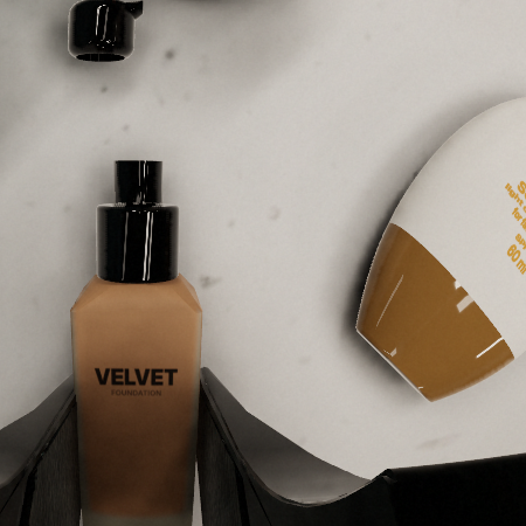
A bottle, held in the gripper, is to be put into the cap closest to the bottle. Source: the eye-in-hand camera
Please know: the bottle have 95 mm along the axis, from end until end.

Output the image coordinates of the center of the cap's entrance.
(100, 57)

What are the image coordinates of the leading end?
(138, 160)

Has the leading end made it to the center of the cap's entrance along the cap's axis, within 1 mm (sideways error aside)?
No

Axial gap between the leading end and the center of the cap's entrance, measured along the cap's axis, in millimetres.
23.6 mm

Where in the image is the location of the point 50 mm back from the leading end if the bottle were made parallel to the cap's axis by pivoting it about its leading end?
(133, 367)

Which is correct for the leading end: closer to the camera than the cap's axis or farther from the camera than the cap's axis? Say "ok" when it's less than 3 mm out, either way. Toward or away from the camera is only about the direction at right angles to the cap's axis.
ok

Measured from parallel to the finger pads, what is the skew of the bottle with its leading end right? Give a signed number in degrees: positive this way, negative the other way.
-1

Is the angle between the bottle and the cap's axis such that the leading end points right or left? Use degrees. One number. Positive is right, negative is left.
-1

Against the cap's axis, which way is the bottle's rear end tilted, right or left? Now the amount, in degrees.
Right, 1°
